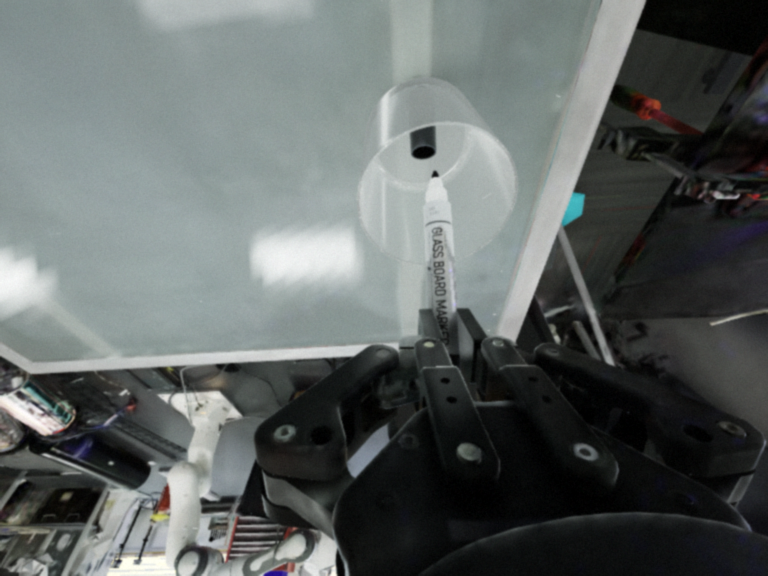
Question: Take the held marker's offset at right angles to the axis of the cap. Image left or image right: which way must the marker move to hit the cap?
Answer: Image left
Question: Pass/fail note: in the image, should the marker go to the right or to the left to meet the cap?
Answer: To the left
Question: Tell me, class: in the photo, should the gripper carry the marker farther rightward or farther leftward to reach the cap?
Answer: It should carry it farther leftward.
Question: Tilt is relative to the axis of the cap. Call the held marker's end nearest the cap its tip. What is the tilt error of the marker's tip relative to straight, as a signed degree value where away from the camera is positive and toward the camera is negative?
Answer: +7.0°
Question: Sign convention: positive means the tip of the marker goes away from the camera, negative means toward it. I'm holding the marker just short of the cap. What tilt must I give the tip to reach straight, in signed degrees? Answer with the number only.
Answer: -7.0
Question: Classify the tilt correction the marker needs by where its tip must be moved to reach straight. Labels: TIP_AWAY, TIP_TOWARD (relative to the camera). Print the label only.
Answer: TIP_TOWARD
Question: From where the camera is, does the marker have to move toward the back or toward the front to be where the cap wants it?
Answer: front
